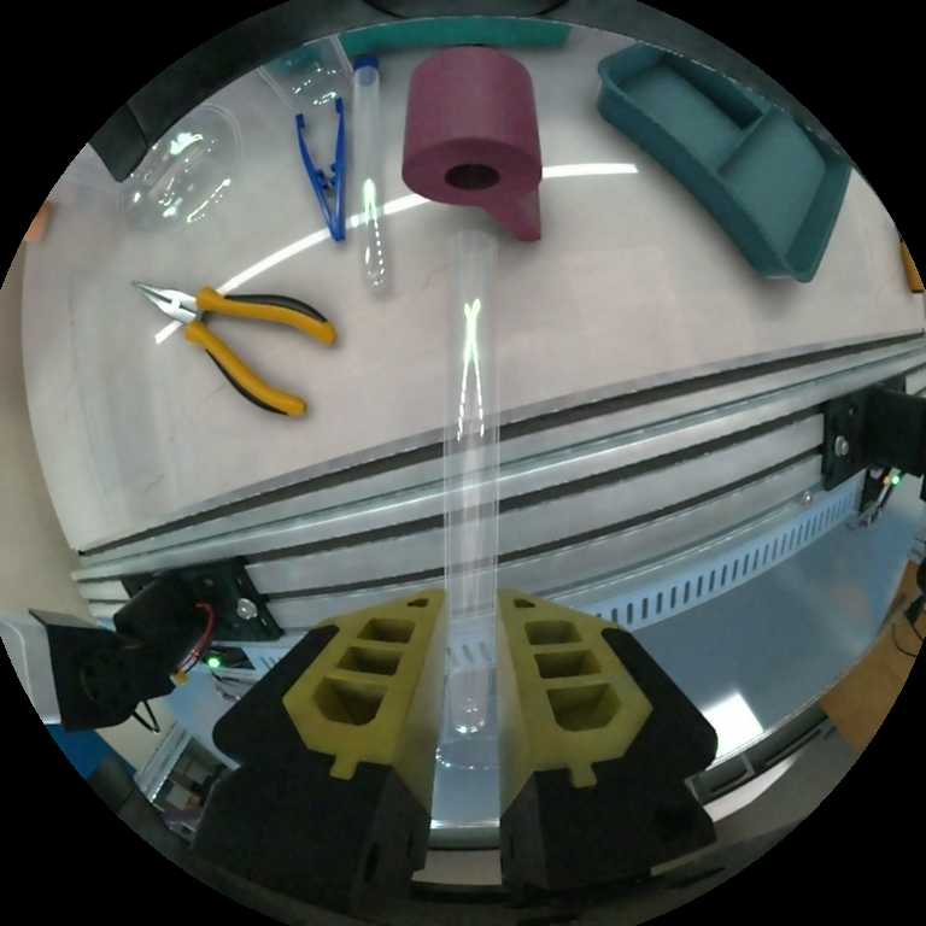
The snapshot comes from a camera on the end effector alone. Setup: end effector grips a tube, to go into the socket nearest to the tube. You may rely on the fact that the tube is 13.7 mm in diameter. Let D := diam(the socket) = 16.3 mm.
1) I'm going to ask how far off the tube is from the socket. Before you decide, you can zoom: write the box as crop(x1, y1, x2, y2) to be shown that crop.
crop(260, 100, 610, 450)
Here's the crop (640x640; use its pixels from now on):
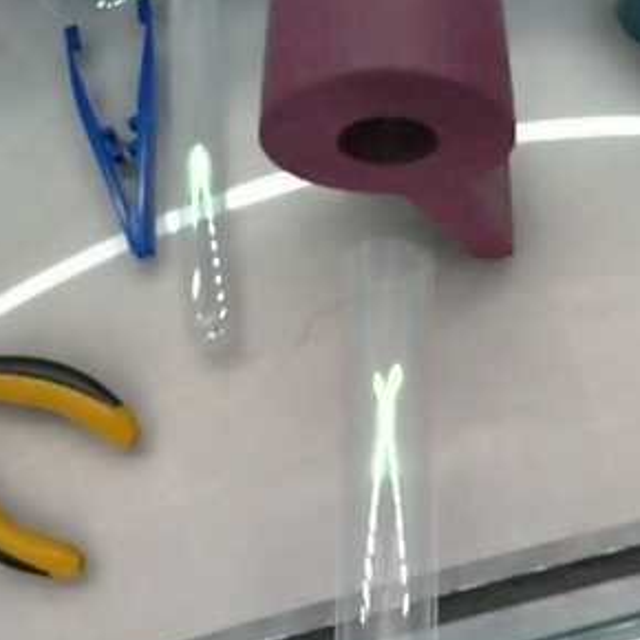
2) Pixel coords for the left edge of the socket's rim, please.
(336, 143)
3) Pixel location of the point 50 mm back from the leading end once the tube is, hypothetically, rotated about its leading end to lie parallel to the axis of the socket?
(386, 577)
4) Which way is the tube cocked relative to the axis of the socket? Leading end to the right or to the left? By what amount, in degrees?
0°
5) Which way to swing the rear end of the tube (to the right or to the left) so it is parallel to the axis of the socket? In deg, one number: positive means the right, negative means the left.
0
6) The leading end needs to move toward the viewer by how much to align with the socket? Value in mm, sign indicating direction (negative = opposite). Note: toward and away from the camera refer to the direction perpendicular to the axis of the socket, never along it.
-1
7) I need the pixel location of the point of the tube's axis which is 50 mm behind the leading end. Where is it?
(386, 579)
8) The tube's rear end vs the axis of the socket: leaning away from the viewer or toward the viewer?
Toward
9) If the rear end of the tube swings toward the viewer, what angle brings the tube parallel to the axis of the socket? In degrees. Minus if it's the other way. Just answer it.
-13
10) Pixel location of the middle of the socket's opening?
(387, 142)
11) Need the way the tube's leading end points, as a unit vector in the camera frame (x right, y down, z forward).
[0.00, -1.00, -0.05]
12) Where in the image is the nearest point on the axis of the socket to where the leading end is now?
(388, 259)
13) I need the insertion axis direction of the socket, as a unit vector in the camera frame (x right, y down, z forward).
[0.00, -0.96, -0.27]
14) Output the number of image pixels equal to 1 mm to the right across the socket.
6.3
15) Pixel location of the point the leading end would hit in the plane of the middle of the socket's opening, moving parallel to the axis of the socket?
(385, 140)
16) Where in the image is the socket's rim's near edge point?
(387, 116)
